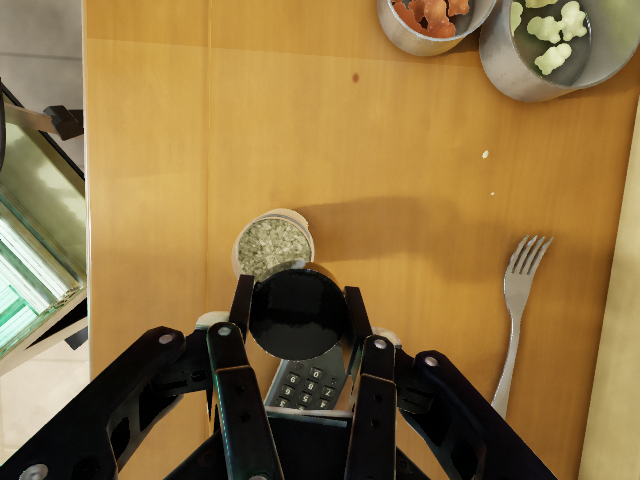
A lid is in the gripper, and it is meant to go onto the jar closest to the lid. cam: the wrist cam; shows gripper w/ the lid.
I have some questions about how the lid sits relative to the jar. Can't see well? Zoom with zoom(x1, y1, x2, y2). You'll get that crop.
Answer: zoom(210, 140, 440, 370)
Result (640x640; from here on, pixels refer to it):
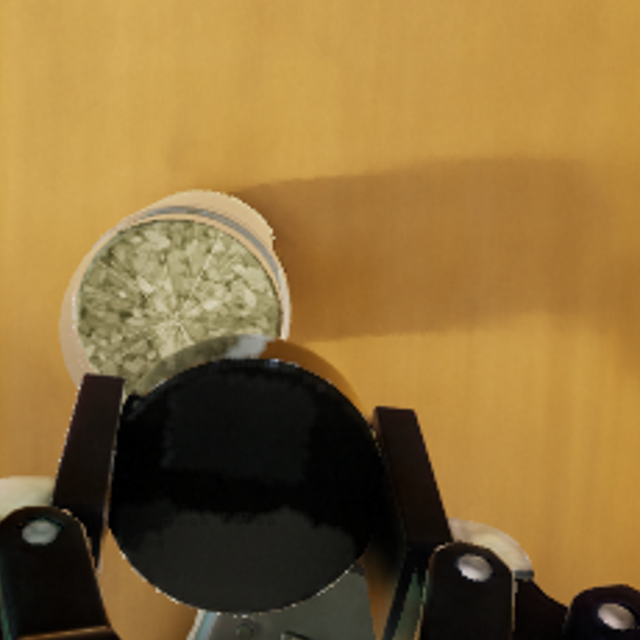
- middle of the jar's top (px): (177, 319)
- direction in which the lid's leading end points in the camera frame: [-0.08, -0.26, 0.96]
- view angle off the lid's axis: 25°
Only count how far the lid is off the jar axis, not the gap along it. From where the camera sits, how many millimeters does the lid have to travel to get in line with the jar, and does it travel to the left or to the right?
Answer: 12.5 mm, to the left
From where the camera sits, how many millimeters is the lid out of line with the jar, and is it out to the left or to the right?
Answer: 12.5 mm, to the right
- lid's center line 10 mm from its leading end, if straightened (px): (242, 477)
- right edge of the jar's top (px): (277, 319)
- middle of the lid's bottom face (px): (243, 459)
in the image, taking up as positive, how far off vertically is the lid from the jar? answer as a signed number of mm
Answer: -21.0 mm
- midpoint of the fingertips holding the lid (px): (243, 434)
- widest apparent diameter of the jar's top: 199 px
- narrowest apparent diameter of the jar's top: 192 px
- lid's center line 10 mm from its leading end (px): (244, 485)
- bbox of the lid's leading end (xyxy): [110, 333, 374, 576]
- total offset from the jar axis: 24.4 mm
